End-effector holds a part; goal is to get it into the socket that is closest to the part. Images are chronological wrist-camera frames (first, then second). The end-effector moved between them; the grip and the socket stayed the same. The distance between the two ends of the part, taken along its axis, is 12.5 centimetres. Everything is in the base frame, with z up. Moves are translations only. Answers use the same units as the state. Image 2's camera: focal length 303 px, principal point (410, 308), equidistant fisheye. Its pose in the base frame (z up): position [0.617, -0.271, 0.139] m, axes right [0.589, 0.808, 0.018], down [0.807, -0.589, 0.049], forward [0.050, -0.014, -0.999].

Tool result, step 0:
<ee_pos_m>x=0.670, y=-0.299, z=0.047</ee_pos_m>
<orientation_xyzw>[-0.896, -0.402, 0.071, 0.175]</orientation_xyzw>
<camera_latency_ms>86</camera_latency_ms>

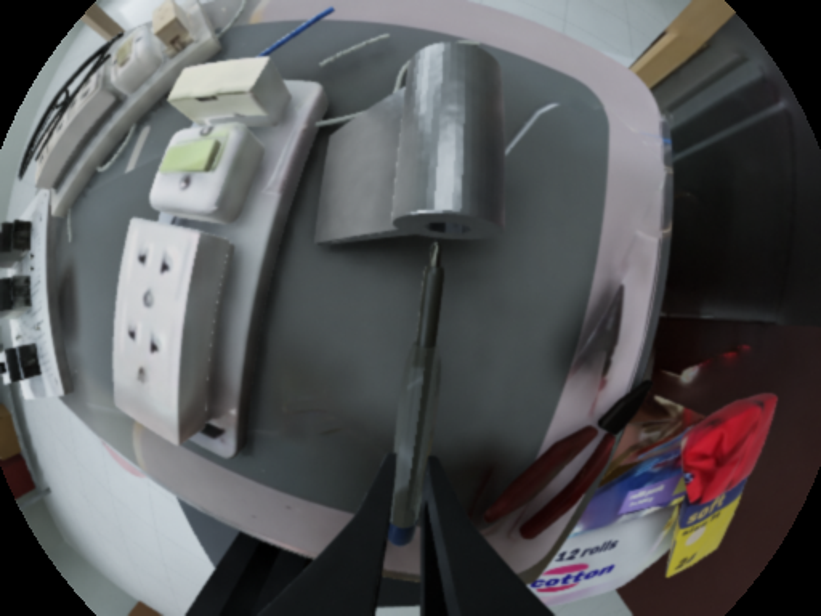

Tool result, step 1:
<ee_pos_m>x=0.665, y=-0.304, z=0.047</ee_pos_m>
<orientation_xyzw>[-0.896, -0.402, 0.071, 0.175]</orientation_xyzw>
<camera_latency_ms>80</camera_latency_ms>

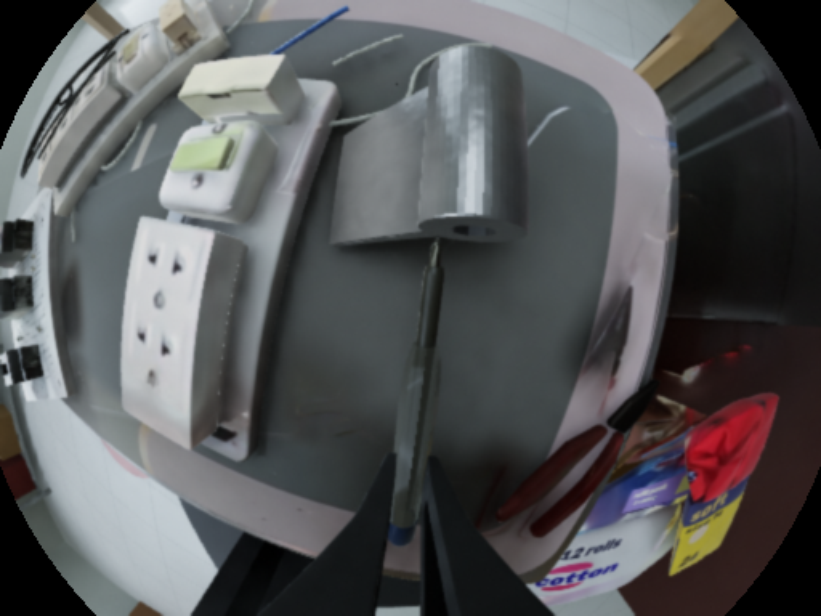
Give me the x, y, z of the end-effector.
x=0.665, y=-0.304, z=0.047
